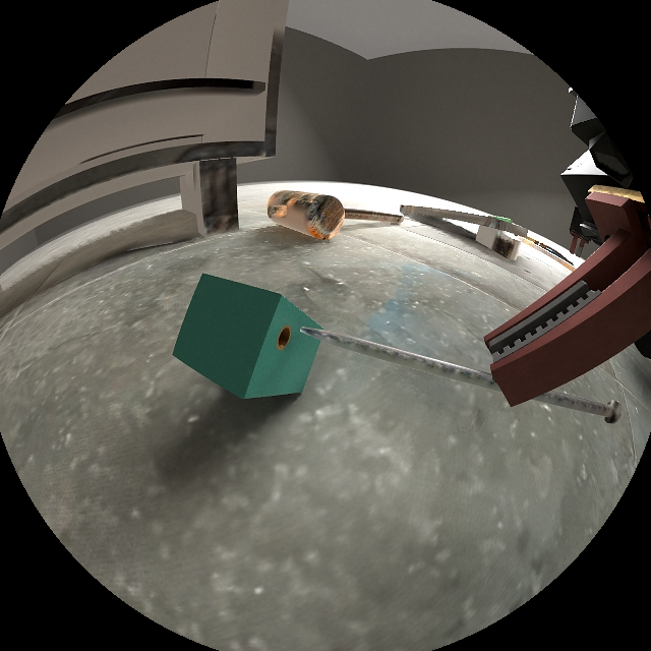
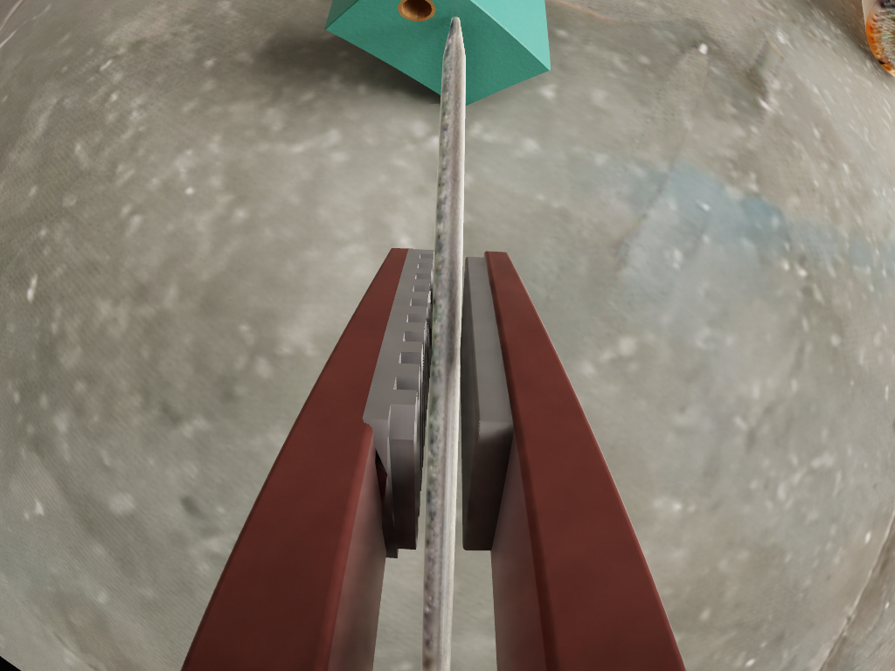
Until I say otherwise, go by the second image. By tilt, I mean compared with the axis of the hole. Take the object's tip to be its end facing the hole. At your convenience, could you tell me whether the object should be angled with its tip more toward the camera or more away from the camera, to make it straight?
Toward

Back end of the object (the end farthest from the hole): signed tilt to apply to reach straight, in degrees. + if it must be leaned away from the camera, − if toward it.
2°

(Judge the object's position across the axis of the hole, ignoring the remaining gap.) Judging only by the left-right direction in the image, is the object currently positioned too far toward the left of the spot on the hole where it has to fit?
No

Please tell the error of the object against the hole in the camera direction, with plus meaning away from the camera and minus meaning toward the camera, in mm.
+1 mm

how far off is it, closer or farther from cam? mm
farther, 1 mm
